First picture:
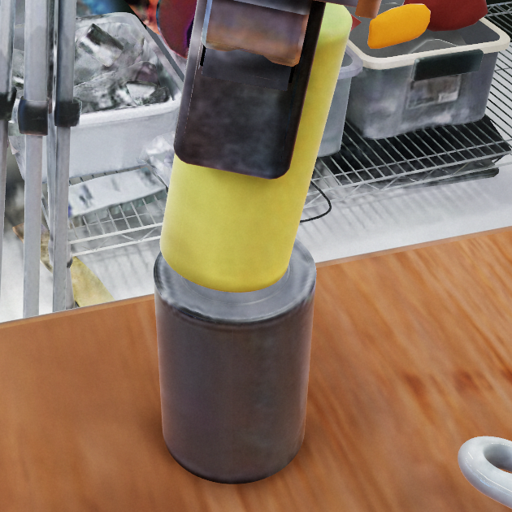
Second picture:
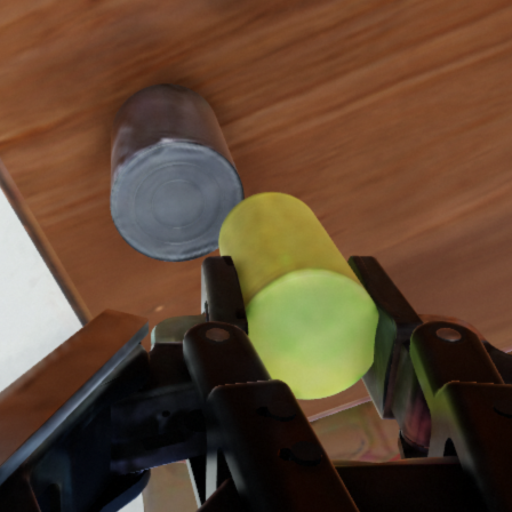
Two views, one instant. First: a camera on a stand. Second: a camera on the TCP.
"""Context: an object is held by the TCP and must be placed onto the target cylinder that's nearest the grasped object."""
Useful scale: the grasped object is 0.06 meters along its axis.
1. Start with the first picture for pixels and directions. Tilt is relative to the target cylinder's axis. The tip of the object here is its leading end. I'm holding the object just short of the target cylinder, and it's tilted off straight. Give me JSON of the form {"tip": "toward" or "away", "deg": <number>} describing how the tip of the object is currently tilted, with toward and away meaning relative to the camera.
{"tip": "toward", "deg": 2.7}
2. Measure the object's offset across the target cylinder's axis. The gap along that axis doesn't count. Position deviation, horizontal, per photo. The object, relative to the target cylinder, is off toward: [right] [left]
Left
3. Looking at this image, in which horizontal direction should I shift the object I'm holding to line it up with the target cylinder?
To the right.
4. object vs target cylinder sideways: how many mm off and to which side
3 mm, left
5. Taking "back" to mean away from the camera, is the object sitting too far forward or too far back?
too far forward
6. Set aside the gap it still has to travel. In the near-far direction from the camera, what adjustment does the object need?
Move it farther from the camera.
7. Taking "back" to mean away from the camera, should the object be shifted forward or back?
back
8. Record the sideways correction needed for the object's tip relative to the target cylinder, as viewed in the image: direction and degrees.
Right, 10.0°
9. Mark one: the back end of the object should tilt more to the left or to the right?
left
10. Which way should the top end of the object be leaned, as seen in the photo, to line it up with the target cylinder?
Left
